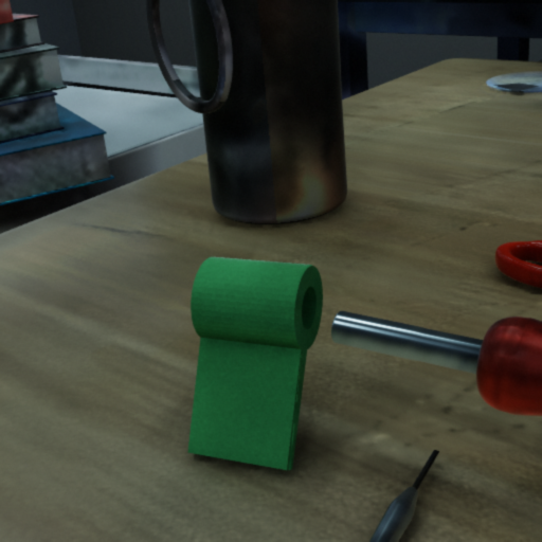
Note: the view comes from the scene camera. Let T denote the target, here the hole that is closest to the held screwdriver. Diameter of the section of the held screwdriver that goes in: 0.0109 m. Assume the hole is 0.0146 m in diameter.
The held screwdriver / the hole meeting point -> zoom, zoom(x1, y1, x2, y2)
zoom(260, 220, 430, 390)
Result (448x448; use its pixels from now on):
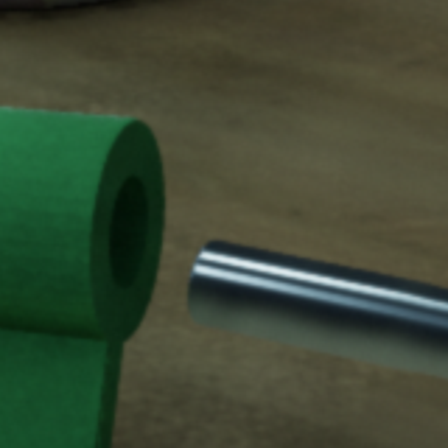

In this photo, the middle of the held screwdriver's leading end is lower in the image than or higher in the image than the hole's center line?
Lower

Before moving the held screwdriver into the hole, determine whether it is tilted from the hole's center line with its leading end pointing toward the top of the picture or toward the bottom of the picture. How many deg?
6 deg up

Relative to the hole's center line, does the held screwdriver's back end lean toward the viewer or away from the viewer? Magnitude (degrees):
5 deg toward
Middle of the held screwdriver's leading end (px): [204, 281]
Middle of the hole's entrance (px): [129, 232]
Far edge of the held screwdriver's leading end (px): [220, 283]
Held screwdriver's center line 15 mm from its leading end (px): [317, 305]
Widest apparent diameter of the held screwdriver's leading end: 86 px
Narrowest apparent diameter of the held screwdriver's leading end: 32 px
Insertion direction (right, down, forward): [-0.93, -0.08, 0.37]
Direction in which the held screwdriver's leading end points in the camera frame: [-0.87, -0.16, 0.46]
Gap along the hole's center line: 10.4 mm
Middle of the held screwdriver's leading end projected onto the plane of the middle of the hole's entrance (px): [125, 273]
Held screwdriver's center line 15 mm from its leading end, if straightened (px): [322, 294]
